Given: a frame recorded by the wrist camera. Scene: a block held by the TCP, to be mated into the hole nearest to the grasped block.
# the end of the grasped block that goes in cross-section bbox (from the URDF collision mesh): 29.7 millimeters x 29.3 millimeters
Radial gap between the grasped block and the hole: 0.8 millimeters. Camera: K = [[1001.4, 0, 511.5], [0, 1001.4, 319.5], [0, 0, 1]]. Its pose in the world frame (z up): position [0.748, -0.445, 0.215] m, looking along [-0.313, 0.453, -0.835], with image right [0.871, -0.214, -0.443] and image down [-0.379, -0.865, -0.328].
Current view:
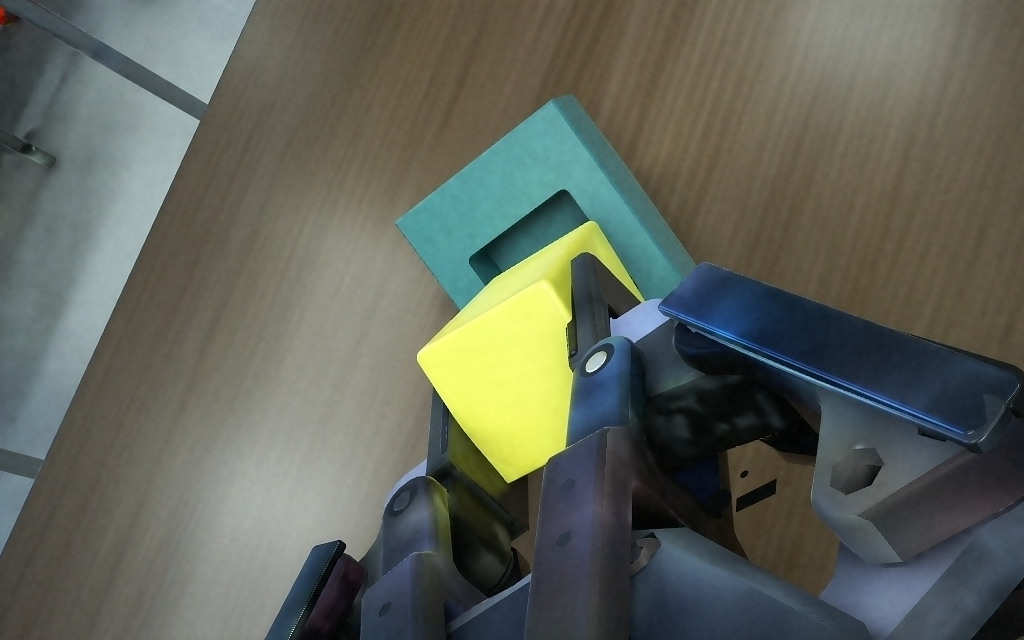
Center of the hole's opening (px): [552, 275]
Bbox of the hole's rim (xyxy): [465, 186, 642, 361]
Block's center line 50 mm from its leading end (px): [531, 372]
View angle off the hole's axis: 17 degrees
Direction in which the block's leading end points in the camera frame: [0.22, -0.27, 0.94]
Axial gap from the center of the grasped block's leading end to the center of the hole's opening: 8.0 mm
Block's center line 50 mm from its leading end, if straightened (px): [529, 367]
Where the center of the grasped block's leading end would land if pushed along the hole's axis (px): [580, 295]
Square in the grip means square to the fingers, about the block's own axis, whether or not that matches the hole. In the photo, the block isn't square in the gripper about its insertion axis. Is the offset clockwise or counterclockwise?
Clockwise
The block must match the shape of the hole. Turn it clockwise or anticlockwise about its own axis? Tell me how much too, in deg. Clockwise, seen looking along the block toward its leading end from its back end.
Anticlockwise, 5 degrees
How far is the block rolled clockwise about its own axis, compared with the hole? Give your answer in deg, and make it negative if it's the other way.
5
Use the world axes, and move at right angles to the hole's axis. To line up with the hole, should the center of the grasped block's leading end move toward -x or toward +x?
-x
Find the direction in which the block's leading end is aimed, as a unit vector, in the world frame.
[0.00, 0.61, -0.79]
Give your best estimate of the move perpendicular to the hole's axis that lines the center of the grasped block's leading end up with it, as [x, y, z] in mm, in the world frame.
[-4.1, 5.6, 4.2]
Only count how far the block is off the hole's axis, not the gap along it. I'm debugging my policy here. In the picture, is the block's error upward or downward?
Downward
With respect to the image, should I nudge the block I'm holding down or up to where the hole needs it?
up
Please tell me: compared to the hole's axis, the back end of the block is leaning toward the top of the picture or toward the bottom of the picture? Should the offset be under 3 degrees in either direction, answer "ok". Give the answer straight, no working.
ok
